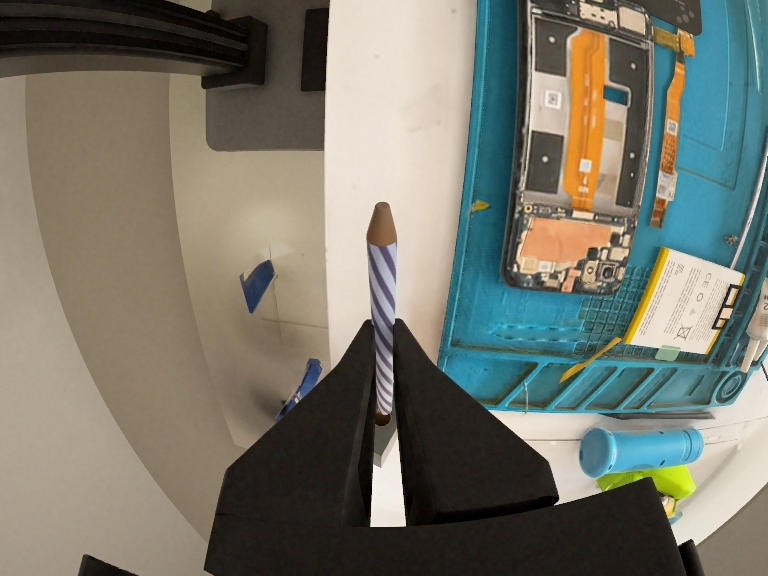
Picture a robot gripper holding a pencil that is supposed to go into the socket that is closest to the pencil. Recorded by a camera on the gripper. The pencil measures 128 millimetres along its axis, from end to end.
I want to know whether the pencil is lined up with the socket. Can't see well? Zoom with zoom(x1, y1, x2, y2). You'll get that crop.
zoom(340, 380, 440, 480)
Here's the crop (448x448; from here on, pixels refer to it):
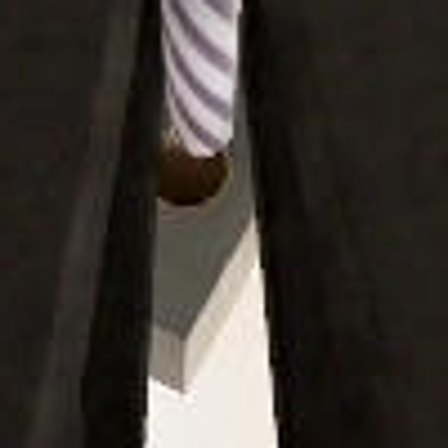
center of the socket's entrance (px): (186, 168)
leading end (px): (201, 127)
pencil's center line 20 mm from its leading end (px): (200, 66)
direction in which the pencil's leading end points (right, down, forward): [0.01, 0.64, 0.77]
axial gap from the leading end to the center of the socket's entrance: 5 mm
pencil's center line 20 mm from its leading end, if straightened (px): (204, 69)
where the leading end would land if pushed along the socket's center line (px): (201, 138)
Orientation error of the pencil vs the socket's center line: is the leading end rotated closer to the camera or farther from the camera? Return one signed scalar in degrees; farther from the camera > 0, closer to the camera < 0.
-1
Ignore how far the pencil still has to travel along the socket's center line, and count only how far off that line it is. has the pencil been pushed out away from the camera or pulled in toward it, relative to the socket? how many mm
pushed out away from the camera, 4 mm
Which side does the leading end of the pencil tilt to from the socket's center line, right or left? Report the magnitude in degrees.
1 degree right
